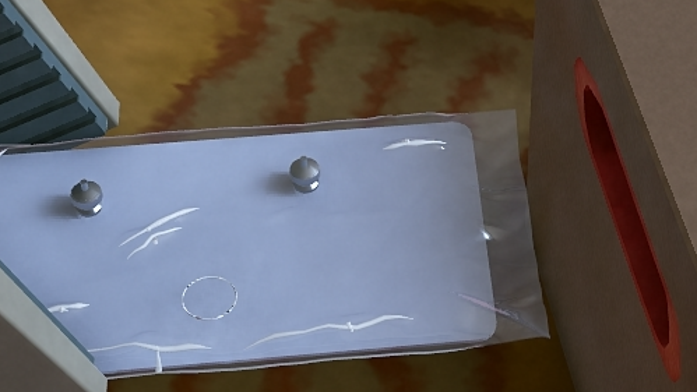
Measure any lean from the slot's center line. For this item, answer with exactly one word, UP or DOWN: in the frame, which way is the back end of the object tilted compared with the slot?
UP
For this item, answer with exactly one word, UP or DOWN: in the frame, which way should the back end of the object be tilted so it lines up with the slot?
DOWN
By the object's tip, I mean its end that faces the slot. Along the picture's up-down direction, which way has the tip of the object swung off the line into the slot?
Downward
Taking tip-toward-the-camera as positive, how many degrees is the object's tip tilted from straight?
5 degrees
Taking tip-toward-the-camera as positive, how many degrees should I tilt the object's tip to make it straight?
-5 degrees
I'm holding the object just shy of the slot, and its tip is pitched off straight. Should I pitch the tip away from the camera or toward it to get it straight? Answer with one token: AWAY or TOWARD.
AWAY
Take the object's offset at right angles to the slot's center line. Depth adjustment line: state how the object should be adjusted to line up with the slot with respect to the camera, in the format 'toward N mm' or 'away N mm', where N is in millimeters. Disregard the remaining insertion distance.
toward 2.7 mm
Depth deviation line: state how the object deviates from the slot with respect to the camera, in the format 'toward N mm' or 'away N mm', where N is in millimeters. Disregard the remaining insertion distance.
away 2.7 mm
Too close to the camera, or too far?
Too far.
